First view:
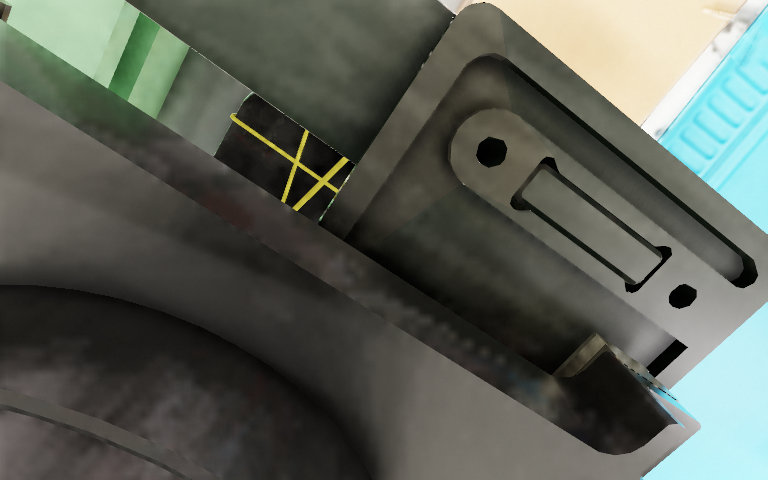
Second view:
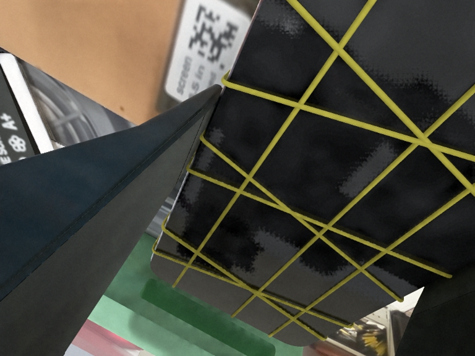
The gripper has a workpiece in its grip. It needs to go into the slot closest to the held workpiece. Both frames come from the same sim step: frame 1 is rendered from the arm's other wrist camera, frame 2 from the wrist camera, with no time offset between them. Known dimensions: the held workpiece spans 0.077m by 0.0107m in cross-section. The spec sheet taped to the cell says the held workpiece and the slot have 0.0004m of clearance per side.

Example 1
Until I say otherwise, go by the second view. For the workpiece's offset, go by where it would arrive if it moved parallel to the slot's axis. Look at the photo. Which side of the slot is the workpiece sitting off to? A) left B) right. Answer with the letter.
A

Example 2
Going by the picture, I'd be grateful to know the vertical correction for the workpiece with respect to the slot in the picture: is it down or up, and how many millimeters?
Up, 3 mm

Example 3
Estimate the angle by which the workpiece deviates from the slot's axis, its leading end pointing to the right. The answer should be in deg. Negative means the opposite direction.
-1

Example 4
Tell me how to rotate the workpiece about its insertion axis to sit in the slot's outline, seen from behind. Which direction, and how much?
Clockwise, 2 degrees

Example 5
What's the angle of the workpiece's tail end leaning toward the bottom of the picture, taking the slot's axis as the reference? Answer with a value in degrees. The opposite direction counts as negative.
-1
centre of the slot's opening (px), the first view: (105, 124)
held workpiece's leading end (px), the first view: (198, 180)
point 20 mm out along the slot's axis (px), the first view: (165, 161)
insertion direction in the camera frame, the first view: [-0.83, -0.52, -0.18]
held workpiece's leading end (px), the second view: (225, 304)
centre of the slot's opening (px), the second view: (209, 321)
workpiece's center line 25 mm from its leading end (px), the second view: (249, 279)
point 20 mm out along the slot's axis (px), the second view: (222, 308)
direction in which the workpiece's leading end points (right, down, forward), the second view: [-0.39, 0.65, 0.65]
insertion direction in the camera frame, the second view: [-0.37, 0.65, 0.66]
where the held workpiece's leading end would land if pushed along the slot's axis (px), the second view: (203, 327)
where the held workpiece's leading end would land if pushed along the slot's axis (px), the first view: (99, 120)
